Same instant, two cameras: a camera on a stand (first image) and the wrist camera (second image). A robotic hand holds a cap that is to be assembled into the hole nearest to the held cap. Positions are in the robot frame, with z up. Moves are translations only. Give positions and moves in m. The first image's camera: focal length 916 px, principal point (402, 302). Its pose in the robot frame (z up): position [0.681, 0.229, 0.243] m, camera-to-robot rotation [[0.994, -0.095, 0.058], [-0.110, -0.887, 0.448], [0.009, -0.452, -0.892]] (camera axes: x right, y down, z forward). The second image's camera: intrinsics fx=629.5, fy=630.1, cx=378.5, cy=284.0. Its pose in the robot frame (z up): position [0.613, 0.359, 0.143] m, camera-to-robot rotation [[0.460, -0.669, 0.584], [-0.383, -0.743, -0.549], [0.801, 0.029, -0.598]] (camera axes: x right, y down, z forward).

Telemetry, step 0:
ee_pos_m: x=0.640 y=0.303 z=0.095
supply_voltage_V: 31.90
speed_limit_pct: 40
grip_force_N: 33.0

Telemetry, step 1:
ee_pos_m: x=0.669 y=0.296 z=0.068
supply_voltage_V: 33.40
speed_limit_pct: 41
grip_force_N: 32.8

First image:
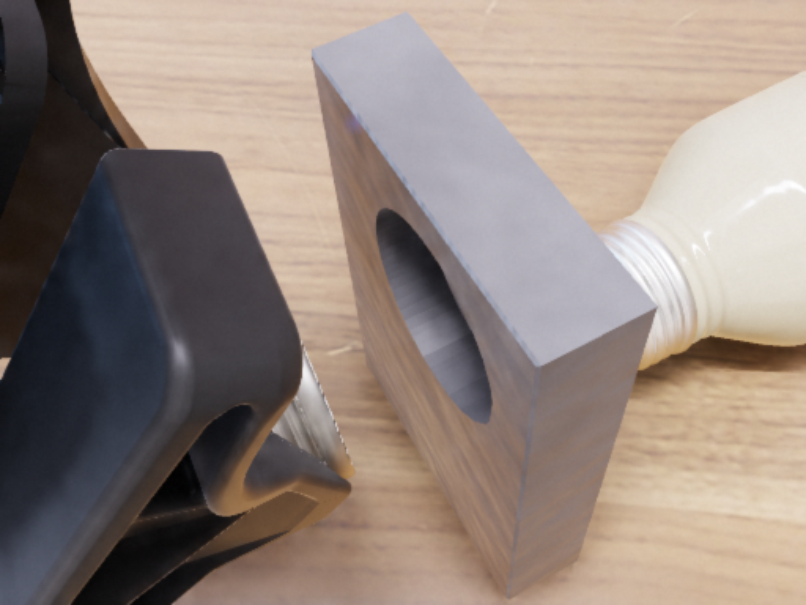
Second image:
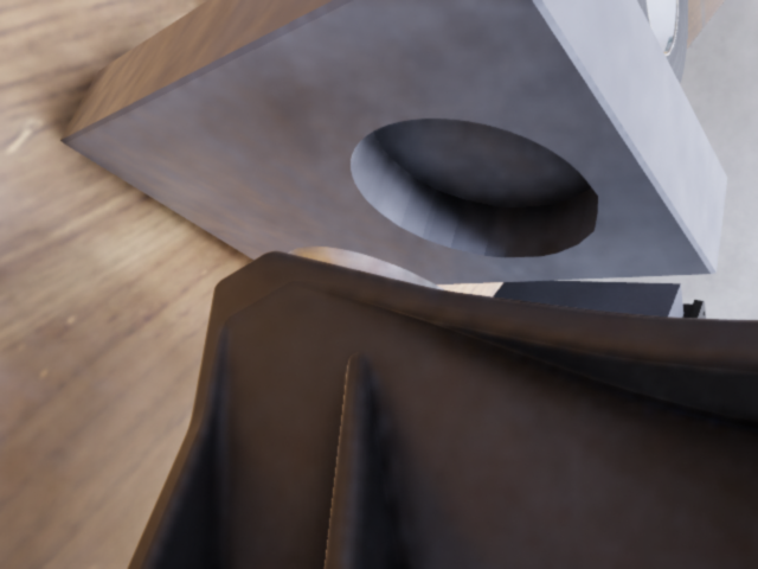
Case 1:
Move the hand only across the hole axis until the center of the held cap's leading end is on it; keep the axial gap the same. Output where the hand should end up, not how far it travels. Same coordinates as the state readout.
x=0.670 y=0.294 z=0.076

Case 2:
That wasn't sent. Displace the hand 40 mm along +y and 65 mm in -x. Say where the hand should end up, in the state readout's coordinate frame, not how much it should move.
x=0.604 y=0.336 z=0.068

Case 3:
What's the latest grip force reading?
32.8 N
